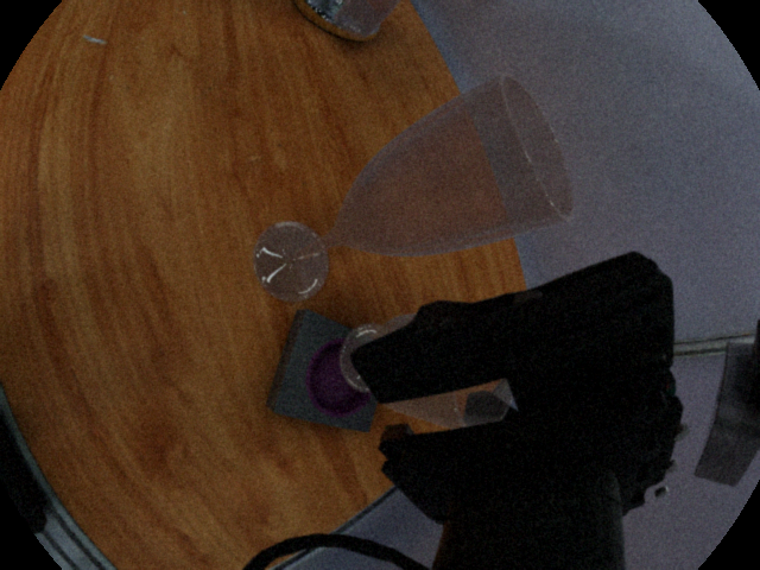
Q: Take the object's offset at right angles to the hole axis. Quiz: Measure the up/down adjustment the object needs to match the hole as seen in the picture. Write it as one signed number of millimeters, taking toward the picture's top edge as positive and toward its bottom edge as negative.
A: -21.1 mm
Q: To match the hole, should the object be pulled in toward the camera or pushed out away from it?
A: Pulled in
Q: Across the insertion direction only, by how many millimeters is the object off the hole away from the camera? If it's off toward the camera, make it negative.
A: +11.1 mm
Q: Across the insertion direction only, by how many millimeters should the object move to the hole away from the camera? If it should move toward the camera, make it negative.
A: -11.1 mm
